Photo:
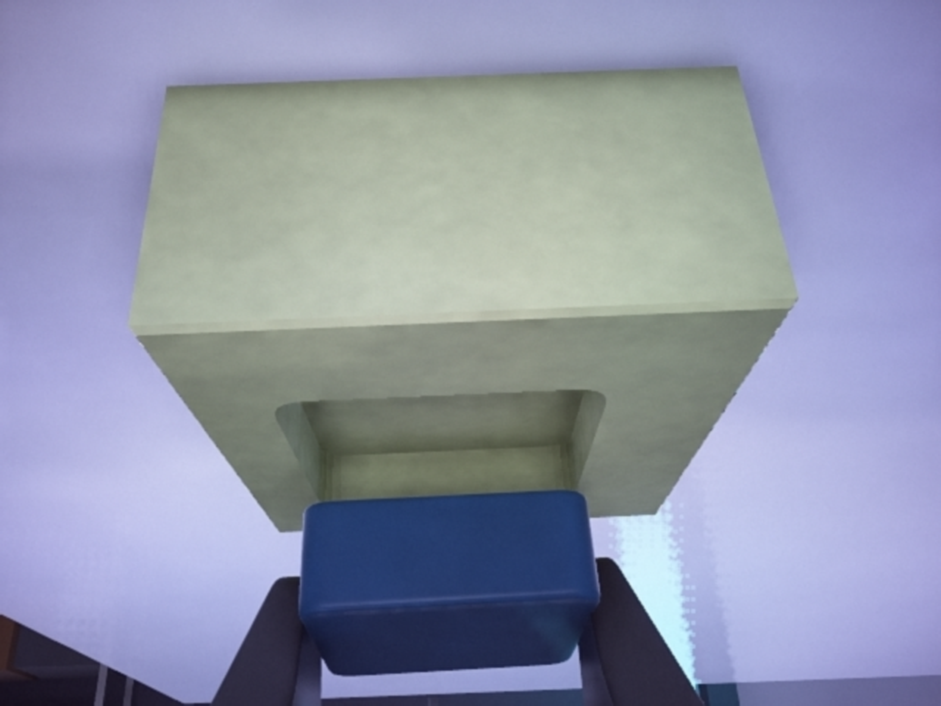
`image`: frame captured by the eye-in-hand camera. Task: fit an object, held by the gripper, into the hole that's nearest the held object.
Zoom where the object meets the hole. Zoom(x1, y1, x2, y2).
zoom(190, 166, 730, 706)
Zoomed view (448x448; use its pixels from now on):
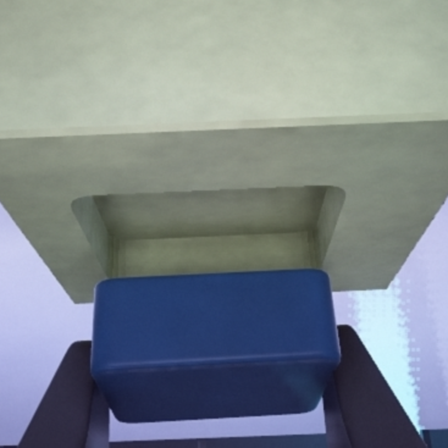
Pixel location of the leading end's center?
[213, 313]
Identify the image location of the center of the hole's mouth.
[212, 241]
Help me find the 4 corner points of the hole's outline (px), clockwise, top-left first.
[64, 196], [350, 184], [319, 273], [110, 283]
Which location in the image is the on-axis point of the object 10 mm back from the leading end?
[216, 380]
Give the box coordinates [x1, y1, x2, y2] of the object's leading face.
[90, 265, 332, 350]
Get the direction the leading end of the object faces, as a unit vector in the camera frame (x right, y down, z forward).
[-0.06, -0.84, 0.54]
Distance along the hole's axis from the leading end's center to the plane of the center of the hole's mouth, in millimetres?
7.0 mm
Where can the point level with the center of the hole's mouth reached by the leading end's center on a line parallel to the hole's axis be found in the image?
[211, 268]
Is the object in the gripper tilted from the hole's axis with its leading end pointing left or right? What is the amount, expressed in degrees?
1 degree left
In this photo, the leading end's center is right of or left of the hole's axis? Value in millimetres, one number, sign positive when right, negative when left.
-0.2
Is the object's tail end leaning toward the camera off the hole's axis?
Yes
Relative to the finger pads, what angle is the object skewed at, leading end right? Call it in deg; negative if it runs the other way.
0
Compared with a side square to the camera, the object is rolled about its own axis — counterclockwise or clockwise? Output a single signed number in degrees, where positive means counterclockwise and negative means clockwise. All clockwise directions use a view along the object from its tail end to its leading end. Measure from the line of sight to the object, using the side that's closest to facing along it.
-1
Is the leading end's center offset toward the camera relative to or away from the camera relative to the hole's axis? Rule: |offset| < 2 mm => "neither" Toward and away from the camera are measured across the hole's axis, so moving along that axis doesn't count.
Away
